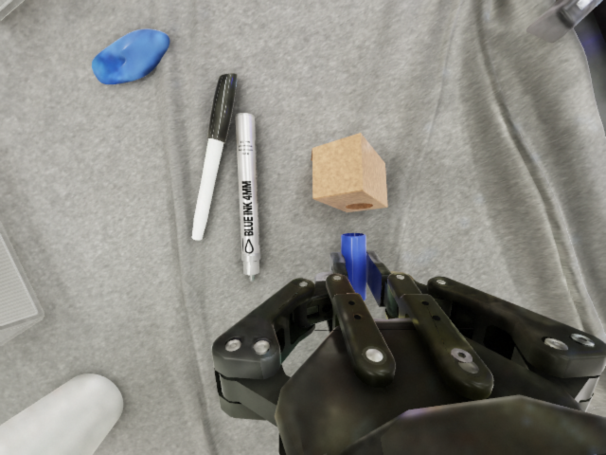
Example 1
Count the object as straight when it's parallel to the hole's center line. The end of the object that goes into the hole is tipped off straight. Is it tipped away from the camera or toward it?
toward

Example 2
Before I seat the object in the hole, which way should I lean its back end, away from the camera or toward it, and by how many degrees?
Toward the camera, by 14 degrees.

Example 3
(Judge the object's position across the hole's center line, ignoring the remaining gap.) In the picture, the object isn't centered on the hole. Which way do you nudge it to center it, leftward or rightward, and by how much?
Rightward, 4.8 mm
